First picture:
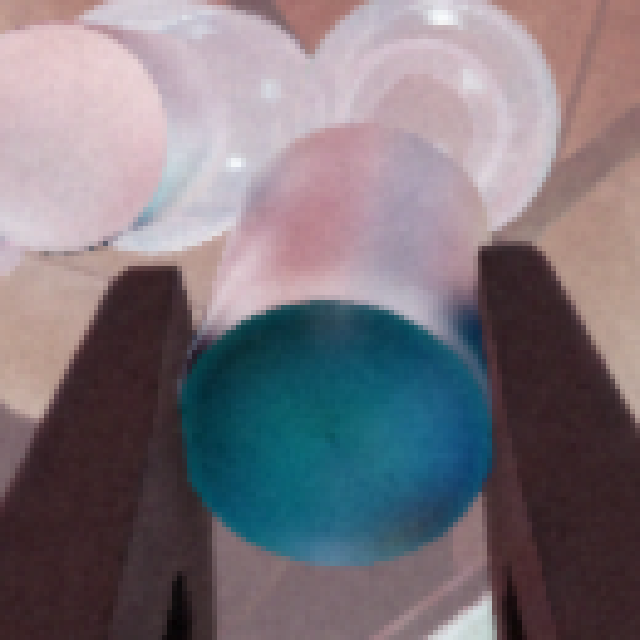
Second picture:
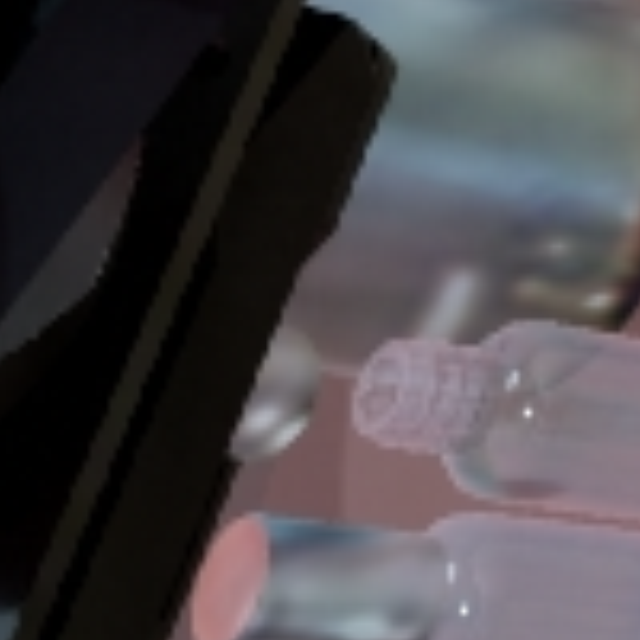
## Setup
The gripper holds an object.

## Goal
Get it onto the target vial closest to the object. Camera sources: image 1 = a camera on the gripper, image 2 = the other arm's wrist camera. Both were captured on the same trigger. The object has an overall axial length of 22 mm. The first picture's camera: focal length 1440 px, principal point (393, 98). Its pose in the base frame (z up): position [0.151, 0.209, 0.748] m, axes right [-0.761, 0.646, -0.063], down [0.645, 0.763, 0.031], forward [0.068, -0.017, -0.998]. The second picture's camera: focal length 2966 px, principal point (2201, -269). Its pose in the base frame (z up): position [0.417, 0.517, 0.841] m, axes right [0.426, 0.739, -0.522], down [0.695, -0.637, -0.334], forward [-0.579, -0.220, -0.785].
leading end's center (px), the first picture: (363, 240)
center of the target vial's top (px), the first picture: (418, 129)
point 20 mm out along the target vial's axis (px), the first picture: (403, 146)
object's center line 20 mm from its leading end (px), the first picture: (336, 419)
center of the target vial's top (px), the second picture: (380, 388)
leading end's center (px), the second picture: (259, 393)
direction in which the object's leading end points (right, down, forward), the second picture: [0.20, 0.33, 0.92]
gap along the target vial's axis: 16.9 mm
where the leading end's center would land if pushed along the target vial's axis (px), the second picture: (399, 415)
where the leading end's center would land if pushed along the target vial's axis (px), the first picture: (382, 212)

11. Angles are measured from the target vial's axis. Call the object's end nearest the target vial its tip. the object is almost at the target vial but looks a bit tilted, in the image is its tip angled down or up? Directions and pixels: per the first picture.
its tip is angled up.

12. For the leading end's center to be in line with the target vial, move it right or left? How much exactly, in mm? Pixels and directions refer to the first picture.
right, 2.8 mm

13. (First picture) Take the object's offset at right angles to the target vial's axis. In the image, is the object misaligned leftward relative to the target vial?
Yes

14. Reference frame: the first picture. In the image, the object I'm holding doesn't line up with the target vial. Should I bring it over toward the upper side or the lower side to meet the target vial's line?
upper

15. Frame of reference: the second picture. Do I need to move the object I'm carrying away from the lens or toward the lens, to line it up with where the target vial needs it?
I need to move it away from the lens.
